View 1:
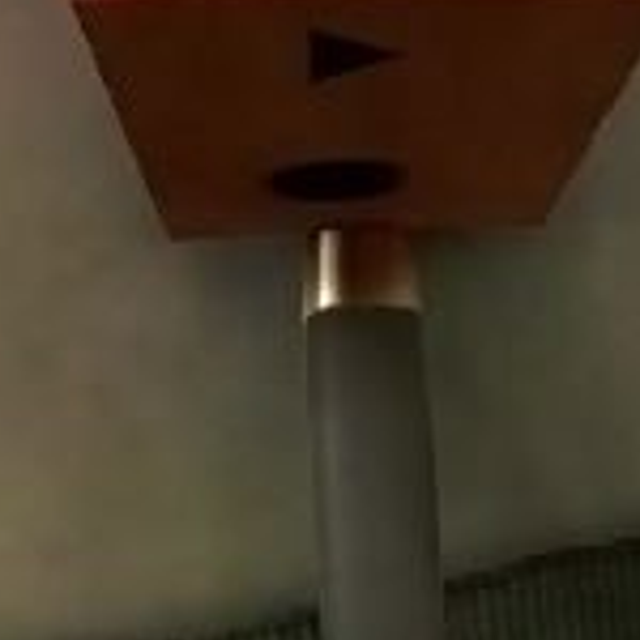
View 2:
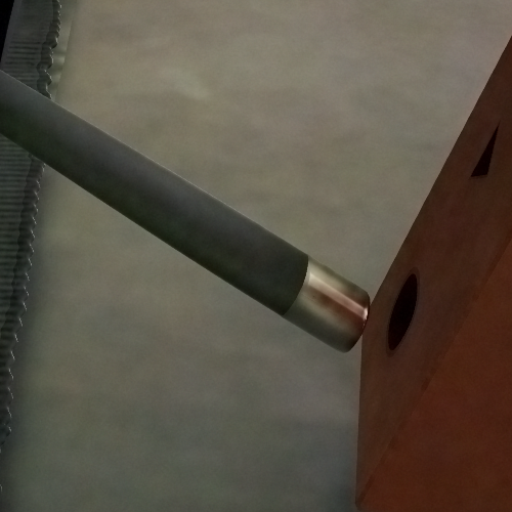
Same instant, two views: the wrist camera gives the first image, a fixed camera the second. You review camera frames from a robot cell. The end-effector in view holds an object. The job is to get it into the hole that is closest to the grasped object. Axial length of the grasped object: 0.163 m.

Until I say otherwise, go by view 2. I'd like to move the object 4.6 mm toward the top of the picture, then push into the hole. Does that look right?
Not yet. Swing the object's tail end 8 deg toward the bottom of the picture and 4 deg to the far side, pivoting on its leading end. Then make that move, and guide it straight in.
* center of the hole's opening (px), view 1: (336, 181)
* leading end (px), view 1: (356, 236)
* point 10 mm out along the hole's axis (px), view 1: (341, 252)
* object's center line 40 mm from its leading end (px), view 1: (377, 535)
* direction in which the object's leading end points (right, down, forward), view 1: [-0.05, -0.98, 0.20]
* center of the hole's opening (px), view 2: (402, 312)
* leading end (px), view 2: (357, 323)
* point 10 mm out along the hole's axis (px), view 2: (347, 290)
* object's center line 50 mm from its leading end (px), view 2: (92, 174)
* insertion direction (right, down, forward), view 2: [0.93, 0.37, 0.08]
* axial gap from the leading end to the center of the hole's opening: 6.4 mm
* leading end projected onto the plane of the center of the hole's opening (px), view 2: (392, 337)
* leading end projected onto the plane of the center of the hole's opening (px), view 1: (353, 192)
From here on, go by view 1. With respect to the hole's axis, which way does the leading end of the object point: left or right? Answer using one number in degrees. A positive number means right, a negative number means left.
0
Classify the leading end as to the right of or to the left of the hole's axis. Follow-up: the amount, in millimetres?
right, 2.1 mm
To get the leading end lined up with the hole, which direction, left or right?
left
